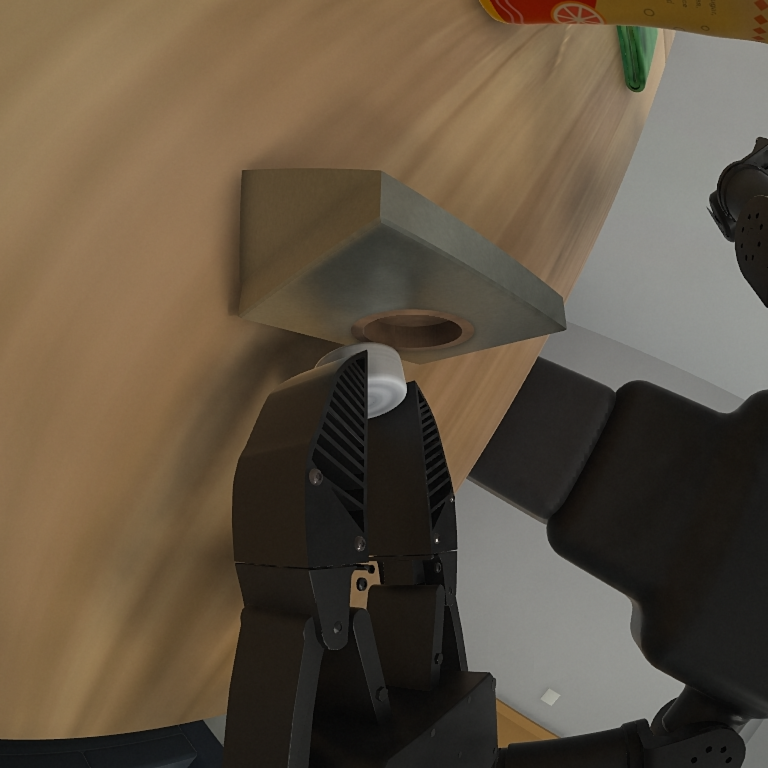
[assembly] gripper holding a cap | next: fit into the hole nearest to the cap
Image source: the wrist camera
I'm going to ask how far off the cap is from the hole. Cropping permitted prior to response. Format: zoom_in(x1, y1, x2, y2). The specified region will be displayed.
zoom_in(210, 230, 490, 510)
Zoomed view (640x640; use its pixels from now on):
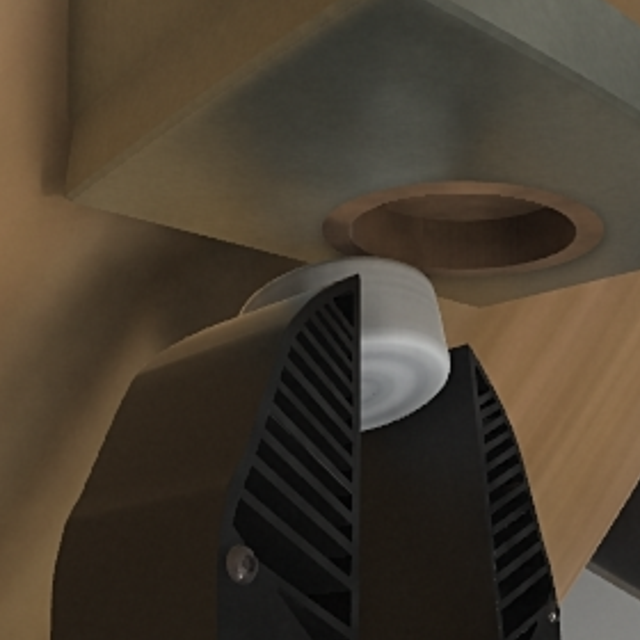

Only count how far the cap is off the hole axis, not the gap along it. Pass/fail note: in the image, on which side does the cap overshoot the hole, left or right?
Left

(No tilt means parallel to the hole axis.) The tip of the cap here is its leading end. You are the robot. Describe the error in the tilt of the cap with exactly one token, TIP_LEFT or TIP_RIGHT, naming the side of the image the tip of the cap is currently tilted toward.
TIP_LEFT

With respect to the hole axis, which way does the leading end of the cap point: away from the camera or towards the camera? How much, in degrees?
away, 17.8°

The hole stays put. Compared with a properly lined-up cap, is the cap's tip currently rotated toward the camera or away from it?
The tip is rotated 17.8° away from the camera.

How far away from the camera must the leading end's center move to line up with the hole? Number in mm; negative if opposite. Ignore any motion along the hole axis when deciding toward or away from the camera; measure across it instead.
-15.4

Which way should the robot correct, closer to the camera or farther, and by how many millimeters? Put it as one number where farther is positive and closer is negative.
-15.4 mm

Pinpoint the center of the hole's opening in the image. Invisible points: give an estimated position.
(462,235)

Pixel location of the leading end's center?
(336,316)

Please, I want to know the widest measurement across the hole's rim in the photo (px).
227 px

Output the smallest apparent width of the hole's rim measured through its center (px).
76 px

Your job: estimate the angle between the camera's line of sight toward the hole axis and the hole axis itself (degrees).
70.7°

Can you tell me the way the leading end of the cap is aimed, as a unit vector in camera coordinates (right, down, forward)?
[-0.22, -0.85, 0.48]

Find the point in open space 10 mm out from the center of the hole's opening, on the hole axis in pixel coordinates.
(462,304)

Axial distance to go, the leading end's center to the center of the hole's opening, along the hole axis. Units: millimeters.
8.3 mm

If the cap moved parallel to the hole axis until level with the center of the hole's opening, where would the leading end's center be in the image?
(338,265)
